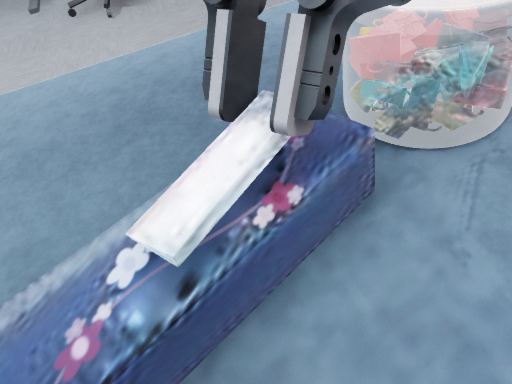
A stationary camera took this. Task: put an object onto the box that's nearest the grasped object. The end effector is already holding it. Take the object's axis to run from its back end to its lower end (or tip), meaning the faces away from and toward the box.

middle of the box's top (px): (198, 223)
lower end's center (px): (230, 173)
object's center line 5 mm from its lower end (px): (227, 162)
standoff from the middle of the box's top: 0.0163 m
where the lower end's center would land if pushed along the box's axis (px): (239, 204)
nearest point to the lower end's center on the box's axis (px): (186, 192)

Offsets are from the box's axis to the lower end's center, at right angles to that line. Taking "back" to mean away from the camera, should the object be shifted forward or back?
forward

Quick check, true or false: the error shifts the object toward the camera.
False

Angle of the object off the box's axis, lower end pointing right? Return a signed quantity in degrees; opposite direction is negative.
1.0
